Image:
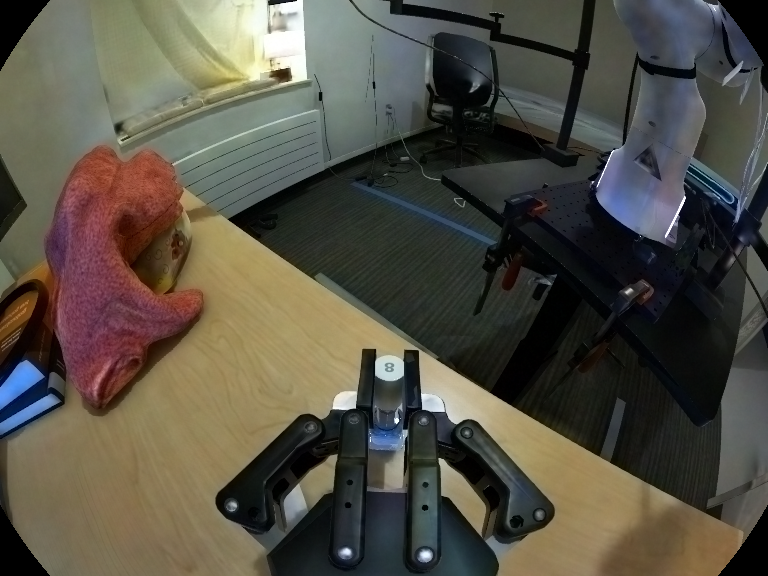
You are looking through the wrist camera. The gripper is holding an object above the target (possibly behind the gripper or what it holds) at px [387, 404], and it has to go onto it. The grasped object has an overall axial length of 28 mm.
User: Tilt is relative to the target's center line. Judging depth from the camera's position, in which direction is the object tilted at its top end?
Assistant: Away from the camera's position
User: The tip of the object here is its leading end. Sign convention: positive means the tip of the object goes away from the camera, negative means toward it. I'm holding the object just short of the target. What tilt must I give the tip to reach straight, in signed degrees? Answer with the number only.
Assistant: 10
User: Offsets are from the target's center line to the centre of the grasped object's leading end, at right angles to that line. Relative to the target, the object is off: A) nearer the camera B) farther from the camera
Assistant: A
